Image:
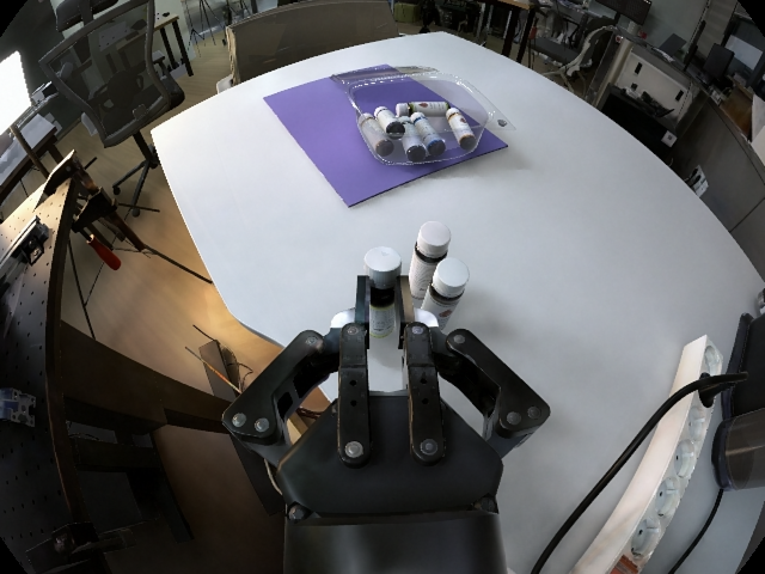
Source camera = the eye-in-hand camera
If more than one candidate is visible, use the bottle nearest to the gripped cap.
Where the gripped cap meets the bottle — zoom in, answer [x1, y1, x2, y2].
[330, 220, 450, 340]
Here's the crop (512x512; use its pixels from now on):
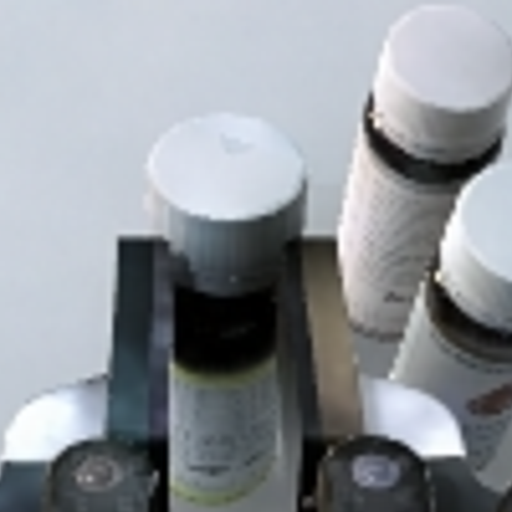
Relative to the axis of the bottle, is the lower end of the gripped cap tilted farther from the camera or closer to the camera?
closer
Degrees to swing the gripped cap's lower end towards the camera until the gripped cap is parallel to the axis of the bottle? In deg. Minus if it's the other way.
-15.0
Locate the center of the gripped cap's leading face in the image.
(224, 239)
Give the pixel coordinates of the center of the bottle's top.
(221, 270)
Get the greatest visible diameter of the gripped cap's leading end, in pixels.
156 px
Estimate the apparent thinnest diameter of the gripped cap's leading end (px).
110 px
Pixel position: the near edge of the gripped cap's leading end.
(221, 296)
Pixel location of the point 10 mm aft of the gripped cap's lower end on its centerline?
(227, 185)
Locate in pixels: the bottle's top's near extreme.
(218, 320)
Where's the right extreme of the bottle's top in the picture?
(278, 273)
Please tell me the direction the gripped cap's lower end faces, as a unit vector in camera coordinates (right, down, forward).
[-0.03, 0.69, 0.73]
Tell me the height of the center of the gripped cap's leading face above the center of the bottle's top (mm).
8.1 mm
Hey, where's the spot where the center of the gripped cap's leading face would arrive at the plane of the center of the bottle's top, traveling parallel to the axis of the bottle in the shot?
(223, 267)
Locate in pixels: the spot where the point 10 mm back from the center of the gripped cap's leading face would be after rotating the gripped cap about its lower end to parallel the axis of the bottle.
(226, 200)
